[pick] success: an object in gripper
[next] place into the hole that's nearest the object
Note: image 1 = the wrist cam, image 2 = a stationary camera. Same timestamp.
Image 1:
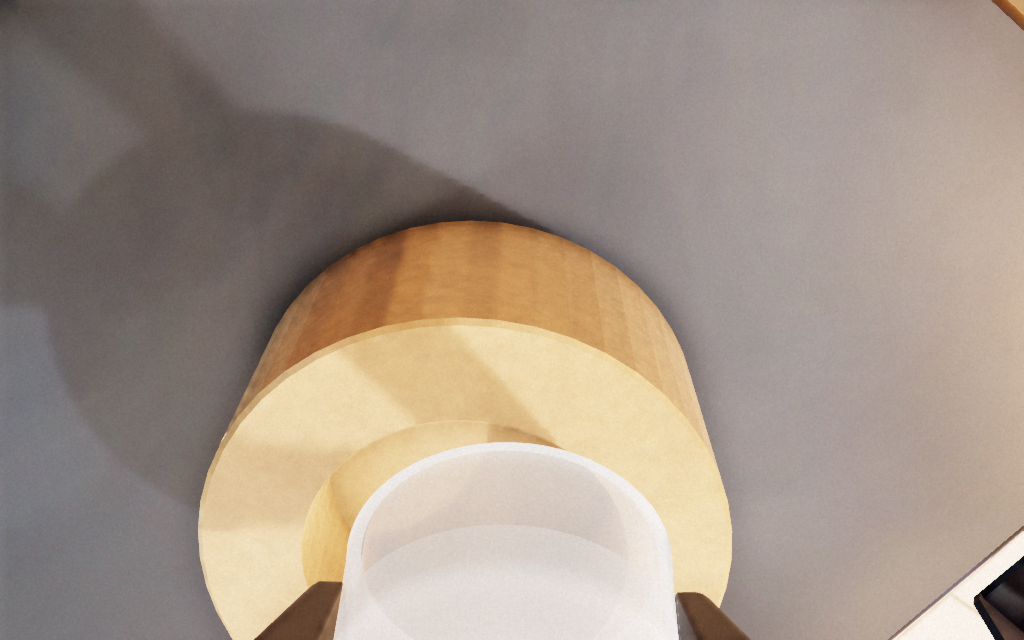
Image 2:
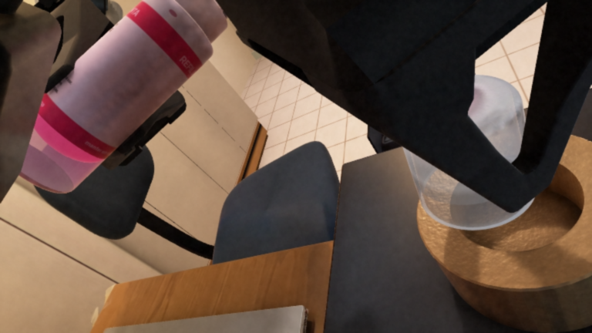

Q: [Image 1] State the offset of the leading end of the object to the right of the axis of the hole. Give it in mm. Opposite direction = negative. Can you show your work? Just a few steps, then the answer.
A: Leading end at (509,566), hole at (464,561)
Gap along the axis ≈ 10.0 mm
Pushed straight in, it lands at (510,513)
Its miss has a component of 42.8 px right
Scale that way ≈ 8.37 px/mm
Offset = 42.8 / 8.37 = 5.1 mm
So: 5.1
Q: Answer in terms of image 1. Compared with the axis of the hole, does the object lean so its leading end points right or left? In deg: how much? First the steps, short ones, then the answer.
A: Leading end at (509,566)
10 mm back along its center line: (506,637)
If it were straight, that would be at (508,627)
The difference has a component of 0.6 px left
At about 9.82 px/mm, that's 0.6 / 9.82 = 0.1 mm
Its tail end leans asin(0.1 / 10) = 1° that way, so its leading end points right
So: right, 1°
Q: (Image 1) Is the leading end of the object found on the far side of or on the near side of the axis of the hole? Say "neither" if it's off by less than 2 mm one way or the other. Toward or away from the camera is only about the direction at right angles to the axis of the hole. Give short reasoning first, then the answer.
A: Image 1: leading end at (509,566), hole at (464,561)
Image 2: leading end at (473,188), hole at (510,199)
Let g be the gap along the axis, d the offset away from image 1's camera, and s the offset to the right in image 1
s ≈ 5.1 mm
In image 1 it looks 0.1 mm out along the axis: 0.61 g + 0.79 d - 0.02 s = 0.1
In image 2 it looks -9.0 mm across the axis (right is positive): 0.85 d - 0.52 s = -9.0
Solving: g = 10.0 mm, d = -7.5 mm
So: near side
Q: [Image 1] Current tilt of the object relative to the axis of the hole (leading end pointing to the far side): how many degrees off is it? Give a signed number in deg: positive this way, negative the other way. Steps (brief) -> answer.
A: If it were straight, the object would be seen about 38° from end-on
It's seen about 45° from end-on
Its tail end leans 45 - 38 = 7° to the far side, so its leading end points to the near side
So: -7
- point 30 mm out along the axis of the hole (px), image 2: (487,140)
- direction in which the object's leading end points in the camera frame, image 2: [0.44, 0.70, 0.56]
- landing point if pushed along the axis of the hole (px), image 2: (481,205)
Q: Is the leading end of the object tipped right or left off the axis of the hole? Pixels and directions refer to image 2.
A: left
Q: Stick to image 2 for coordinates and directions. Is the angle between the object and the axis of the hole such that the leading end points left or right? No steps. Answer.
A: left
